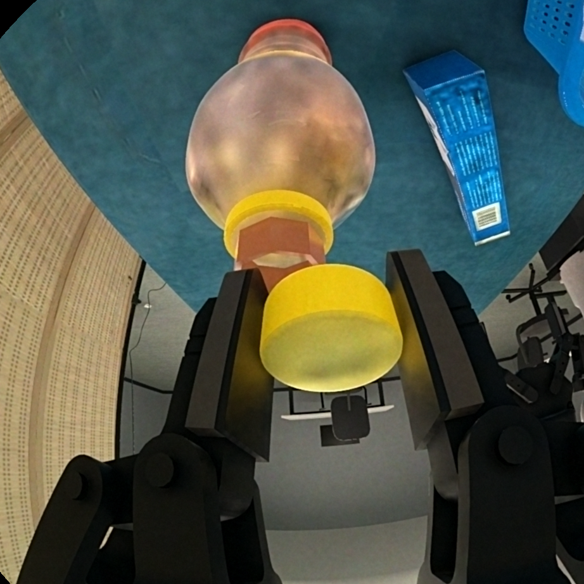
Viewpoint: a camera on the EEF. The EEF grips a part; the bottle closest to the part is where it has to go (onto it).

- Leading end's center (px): (328, 311)
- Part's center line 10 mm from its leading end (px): (331, 346)
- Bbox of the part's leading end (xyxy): [264, 260, 390, 348]
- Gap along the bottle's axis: 10.6 mm
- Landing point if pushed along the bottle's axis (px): (324, 272)
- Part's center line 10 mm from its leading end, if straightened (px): (332, 353)
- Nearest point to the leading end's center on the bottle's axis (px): (279, 316)
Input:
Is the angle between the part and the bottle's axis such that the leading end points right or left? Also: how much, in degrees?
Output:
Right, 2°
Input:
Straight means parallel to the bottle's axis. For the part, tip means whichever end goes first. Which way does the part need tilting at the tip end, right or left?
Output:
Left
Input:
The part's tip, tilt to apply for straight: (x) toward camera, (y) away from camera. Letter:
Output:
x
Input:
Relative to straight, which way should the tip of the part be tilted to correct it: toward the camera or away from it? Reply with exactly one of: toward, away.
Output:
toward
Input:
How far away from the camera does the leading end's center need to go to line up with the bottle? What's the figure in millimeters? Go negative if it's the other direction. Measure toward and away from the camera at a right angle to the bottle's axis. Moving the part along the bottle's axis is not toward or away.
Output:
1.3
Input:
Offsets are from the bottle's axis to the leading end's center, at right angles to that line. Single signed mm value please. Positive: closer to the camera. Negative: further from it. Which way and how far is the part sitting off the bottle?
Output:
1.3
